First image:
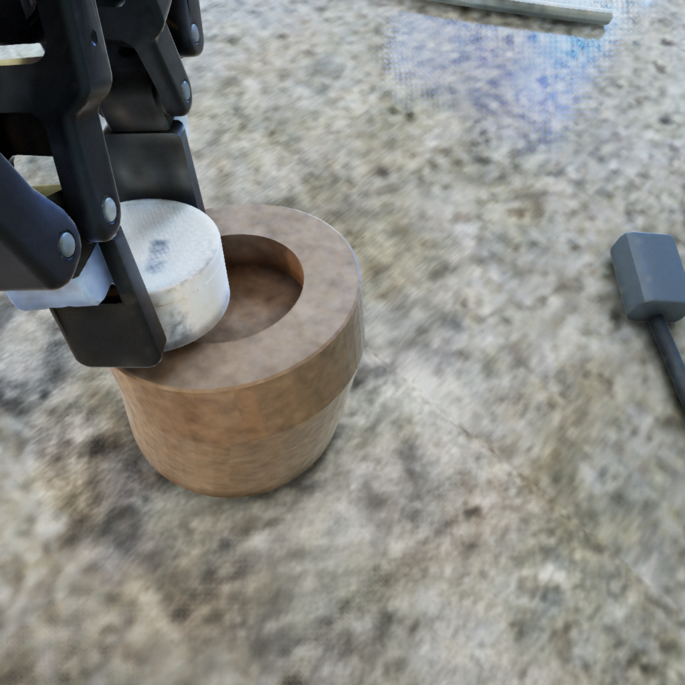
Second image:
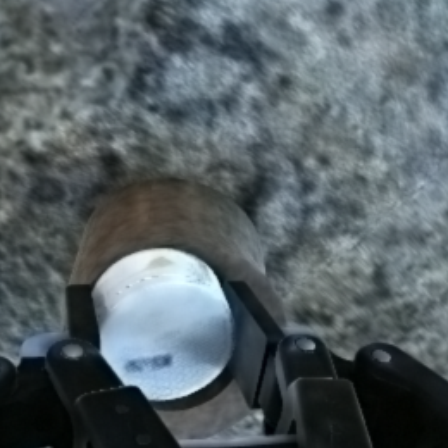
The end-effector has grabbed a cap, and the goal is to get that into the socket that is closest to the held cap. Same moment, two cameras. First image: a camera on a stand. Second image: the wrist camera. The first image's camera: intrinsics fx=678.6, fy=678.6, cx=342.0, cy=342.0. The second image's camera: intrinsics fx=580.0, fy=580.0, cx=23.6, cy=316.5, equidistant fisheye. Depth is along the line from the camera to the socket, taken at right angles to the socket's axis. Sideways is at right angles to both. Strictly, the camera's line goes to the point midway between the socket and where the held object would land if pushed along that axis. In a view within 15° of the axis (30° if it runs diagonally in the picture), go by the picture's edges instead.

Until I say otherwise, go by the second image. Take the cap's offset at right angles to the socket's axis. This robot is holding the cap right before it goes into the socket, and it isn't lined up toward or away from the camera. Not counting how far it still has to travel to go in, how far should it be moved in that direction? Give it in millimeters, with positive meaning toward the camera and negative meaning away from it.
-19.5 mm
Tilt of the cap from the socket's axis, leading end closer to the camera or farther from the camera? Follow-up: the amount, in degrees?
Closer, 6°
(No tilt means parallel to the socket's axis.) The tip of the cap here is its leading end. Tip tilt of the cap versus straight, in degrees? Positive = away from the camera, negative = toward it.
-6°
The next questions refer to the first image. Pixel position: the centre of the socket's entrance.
(225, 284)
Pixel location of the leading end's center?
(153, 299)
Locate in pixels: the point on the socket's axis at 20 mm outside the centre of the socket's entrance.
(209, 227)
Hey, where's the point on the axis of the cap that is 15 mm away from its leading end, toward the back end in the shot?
(142, 255)
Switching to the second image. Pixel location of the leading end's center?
(155, 309)
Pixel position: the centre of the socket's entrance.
(177, 355)
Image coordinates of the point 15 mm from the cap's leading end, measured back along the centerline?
(164, 338)
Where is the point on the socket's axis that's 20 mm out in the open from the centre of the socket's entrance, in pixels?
(188, 391)
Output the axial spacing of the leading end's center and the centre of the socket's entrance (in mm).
2.6 mm
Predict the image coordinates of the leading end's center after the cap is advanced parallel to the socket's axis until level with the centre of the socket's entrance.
(154, 305)
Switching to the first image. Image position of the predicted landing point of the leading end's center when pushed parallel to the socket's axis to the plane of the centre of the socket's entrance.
(155, 305)
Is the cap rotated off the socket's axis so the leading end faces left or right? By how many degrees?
Left, 6°
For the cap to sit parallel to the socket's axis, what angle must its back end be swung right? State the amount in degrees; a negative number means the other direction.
-6
